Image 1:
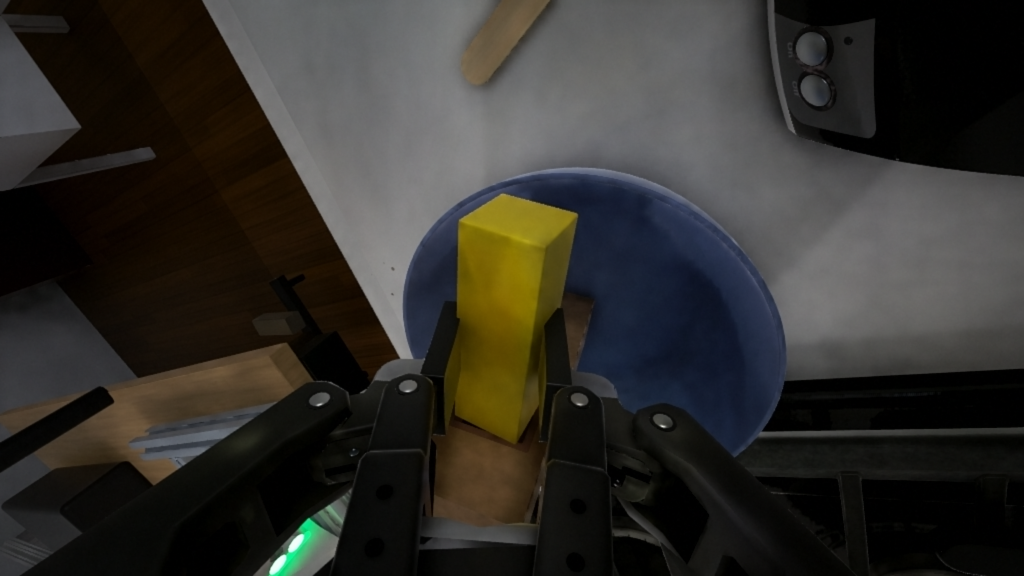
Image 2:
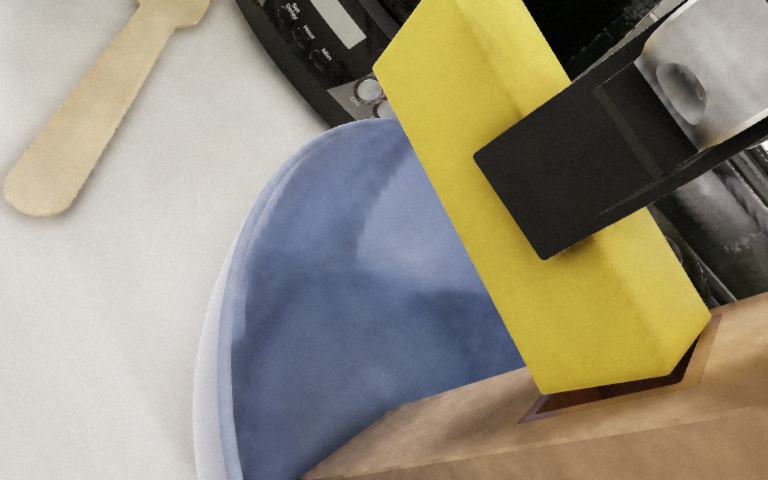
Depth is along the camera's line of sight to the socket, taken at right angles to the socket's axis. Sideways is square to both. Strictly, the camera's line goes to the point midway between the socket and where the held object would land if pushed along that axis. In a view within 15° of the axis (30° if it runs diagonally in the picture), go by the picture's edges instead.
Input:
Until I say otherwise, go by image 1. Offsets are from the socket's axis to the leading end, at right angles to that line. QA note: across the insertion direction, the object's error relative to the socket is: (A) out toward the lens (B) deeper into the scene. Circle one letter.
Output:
A

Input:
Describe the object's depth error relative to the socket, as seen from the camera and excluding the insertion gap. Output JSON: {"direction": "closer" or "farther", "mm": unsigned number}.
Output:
{"direction": "closer", "mm": 1.9}

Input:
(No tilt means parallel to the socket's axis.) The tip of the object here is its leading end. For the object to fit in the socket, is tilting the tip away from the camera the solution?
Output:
No

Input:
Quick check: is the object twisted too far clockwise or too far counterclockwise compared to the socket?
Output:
clockwise

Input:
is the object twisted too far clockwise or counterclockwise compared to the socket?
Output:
clockwise

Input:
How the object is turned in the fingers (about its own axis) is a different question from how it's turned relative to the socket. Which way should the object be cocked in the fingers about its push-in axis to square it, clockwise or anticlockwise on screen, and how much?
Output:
anticlockwise, 24°

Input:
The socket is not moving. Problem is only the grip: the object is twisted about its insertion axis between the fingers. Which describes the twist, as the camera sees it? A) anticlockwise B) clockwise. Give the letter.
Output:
B

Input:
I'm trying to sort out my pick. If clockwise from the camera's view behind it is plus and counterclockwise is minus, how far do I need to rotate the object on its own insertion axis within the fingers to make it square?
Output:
-24°
